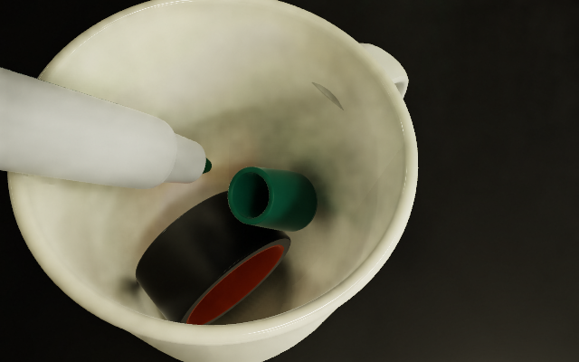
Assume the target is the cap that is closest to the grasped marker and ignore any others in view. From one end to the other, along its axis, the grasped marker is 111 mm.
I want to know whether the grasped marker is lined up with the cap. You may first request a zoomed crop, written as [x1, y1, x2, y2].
[10, 0, 270, 260]
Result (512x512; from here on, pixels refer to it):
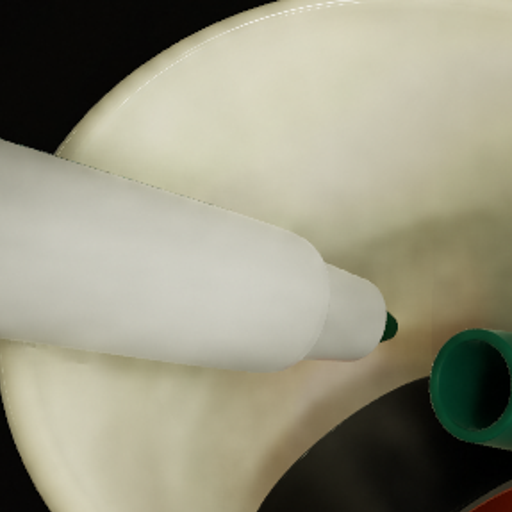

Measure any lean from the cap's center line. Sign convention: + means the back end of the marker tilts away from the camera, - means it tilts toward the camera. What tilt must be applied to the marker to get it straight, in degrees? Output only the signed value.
+2.8

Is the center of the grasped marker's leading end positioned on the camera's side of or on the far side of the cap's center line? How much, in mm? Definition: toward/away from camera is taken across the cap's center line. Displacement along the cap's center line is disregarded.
8.2 mm to the far side

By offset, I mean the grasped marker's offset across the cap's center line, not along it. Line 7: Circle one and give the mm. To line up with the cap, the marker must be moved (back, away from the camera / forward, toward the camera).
Forward, toward the camera, 8.2 mm

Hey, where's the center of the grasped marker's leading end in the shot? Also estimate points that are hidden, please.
(389, 328)

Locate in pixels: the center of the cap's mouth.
(472, 385)

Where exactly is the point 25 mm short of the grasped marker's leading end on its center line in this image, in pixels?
(252, 297)

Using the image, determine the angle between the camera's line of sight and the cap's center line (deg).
38.4

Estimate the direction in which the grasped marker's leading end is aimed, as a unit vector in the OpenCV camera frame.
[0.51, 0.12, 0.85]

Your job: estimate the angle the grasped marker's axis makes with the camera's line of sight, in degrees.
40.6

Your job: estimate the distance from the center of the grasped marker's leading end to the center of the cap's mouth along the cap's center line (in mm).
9.9

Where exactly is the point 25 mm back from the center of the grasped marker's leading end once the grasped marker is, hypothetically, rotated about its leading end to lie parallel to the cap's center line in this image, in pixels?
(245, 296)

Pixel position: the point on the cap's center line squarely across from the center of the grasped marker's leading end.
(426, 377)

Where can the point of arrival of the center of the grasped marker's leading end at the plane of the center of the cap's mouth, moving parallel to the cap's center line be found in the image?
(436, 338)
